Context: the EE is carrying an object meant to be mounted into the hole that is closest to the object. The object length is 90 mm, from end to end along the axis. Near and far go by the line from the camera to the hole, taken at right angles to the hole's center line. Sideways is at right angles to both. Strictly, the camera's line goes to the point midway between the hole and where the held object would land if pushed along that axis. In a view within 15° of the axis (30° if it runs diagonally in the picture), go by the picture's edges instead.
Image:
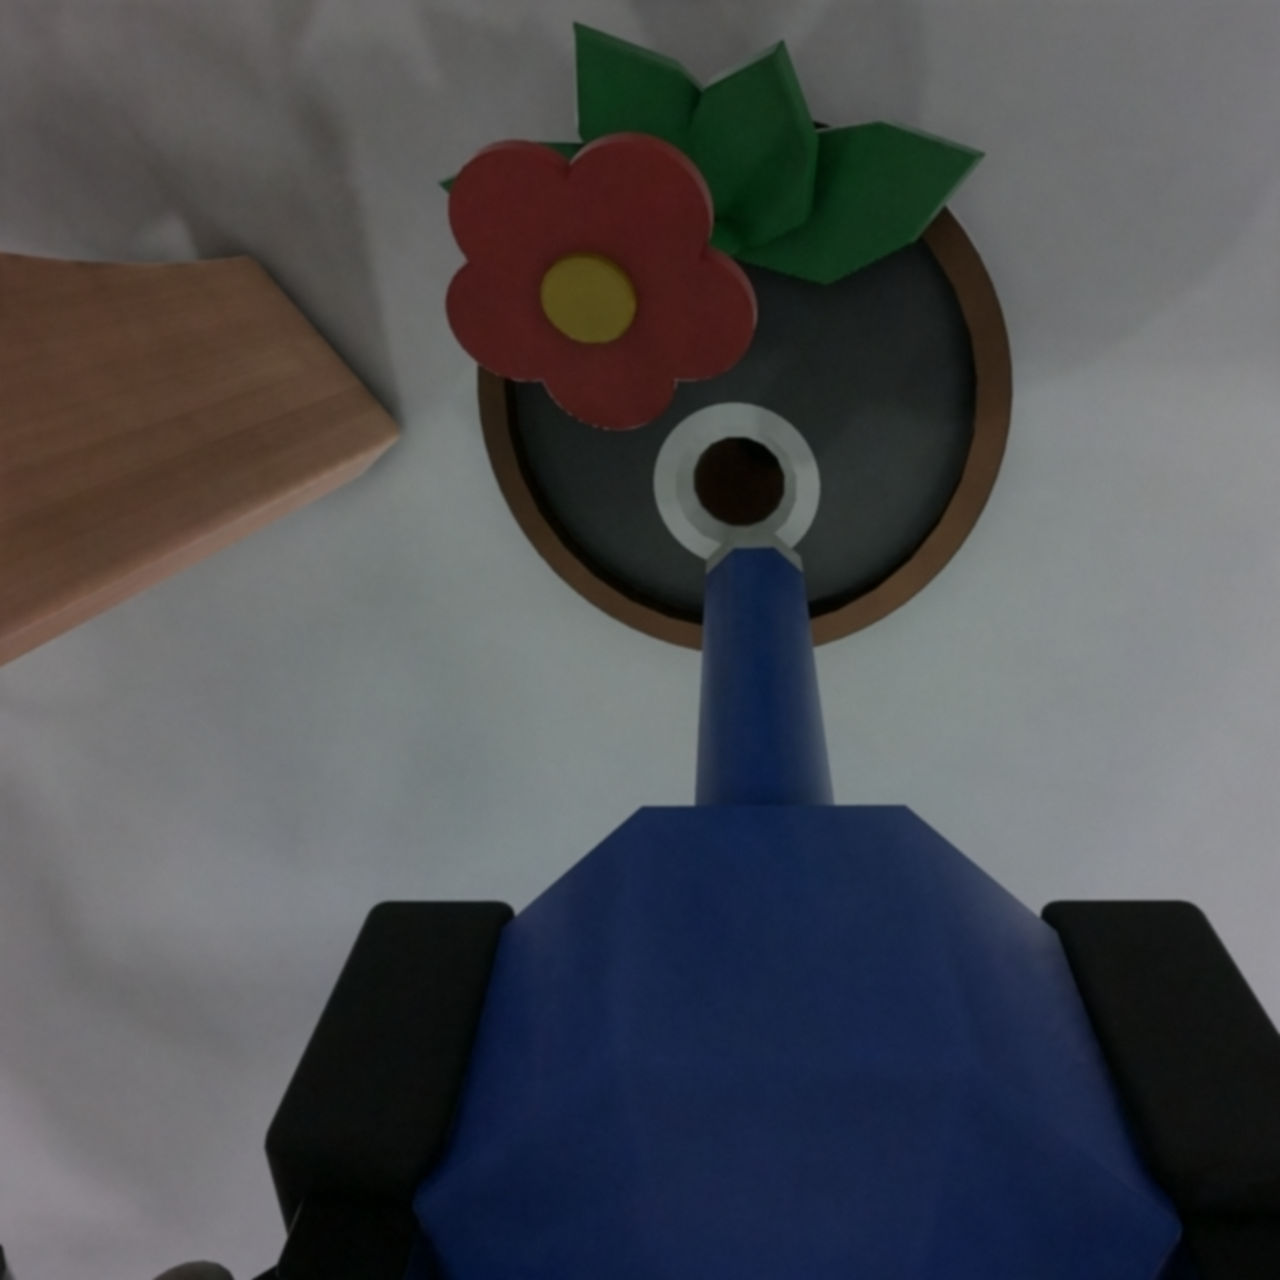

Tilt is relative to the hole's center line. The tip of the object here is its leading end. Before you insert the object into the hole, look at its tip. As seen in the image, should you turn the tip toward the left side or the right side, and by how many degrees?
The right side, 11 degrees
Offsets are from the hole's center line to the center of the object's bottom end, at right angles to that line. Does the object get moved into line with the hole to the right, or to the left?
left
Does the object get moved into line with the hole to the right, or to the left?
left
